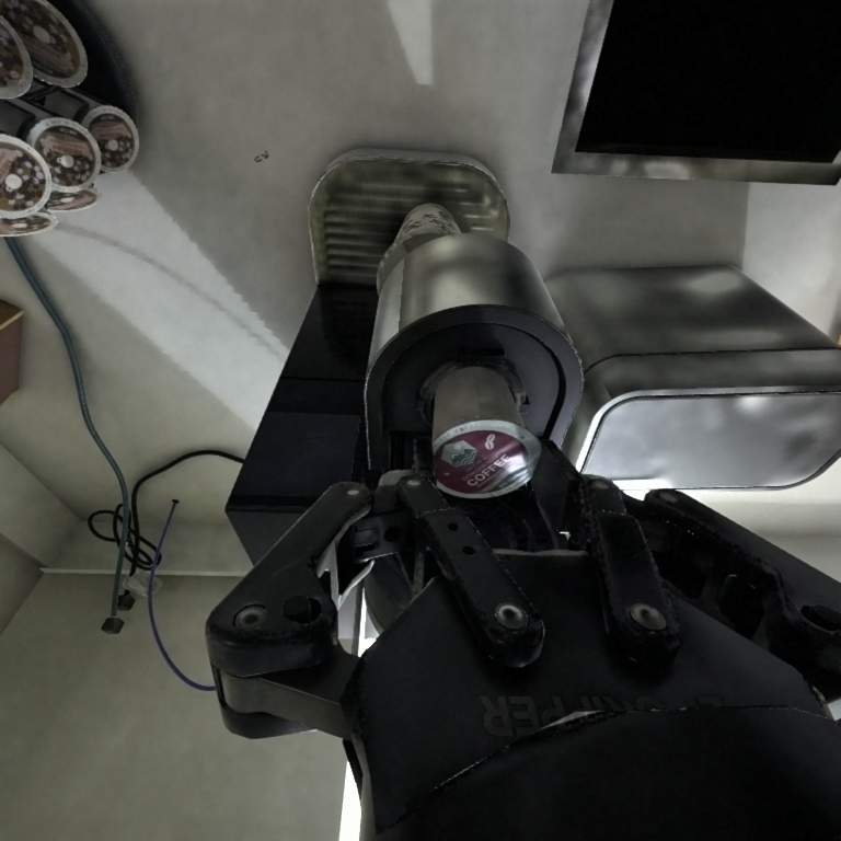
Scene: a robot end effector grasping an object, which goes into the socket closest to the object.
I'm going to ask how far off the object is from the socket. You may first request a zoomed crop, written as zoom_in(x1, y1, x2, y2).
zoom_in(330, 280, 550, 500)
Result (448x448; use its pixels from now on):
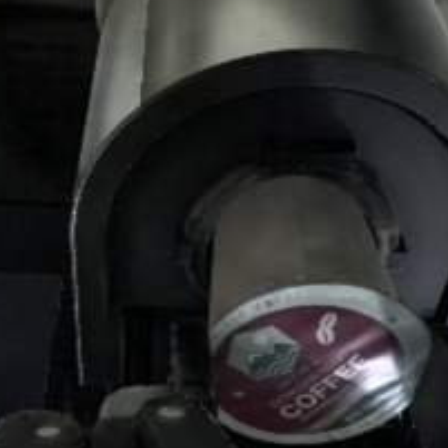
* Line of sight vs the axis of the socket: 43°

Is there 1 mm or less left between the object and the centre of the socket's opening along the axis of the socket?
No
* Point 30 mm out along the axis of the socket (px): x=302, y=343
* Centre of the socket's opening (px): x=291, y=259

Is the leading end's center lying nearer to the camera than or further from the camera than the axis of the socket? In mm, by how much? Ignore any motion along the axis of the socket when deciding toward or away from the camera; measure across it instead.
14.1 mm nearer

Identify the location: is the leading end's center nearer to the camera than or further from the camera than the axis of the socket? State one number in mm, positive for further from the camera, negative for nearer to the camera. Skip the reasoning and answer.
-14.1
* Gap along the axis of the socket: 6.7 mm
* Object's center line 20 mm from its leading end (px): x=298, y=291
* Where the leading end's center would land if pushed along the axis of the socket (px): x=286, y=219
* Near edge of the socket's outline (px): x=281, y=191
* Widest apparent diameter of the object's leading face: 151 px
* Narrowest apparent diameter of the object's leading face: 115 px
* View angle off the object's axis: 40°

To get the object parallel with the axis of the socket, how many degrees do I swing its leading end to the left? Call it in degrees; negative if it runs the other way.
-1
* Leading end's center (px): x=289, y=236
